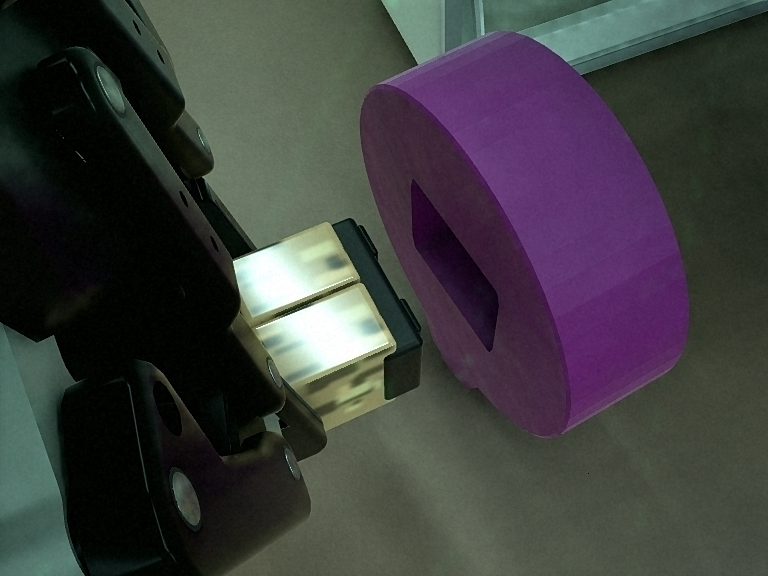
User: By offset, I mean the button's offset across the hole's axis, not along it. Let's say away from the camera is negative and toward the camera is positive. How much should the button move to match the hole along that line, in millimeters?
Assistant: -3.0 mm
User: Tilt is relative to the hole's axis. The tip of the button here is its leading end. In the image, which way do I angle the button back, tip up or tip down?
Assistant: Tip up
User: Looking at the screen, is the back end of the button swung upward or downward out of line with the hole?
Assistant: upward
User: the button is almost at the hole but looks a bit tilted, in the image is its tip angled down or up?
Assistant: its tip is angled down.
